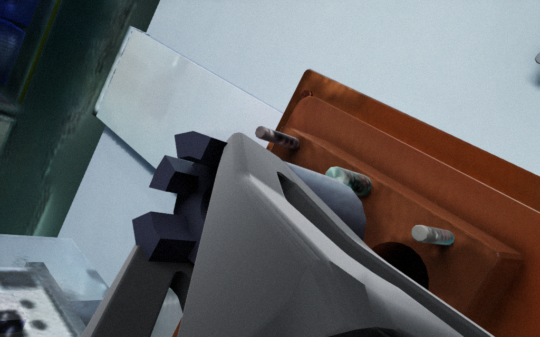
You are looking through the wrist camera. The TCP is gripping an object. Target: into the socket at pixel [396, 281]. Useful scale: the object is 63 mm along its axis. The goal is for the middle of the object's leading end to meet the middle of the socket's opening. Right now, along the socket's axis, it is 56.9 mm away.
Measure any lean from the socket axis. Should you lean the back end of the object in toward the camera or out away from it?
away

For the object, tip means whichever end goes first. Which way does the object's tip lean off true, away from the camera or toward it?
Away

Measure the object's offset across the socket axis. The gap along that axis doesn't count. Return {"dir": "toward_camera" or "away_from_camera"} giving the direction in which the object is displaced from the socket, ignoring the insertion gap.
{"dir": "toward_camera"}

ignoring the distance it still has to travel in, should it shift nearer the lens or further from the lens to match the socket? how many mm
further from the lens, 2.0 mm
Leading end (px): (323, 225)
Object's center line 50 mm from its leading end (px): (219, 208)
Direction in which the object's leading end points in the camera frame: [0.55, 0.17, 0.82]
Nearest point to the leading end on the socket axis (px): (315, 283)
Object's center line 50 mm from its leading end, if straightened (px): (205, 209)
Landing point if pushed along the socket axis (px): (402, 236)
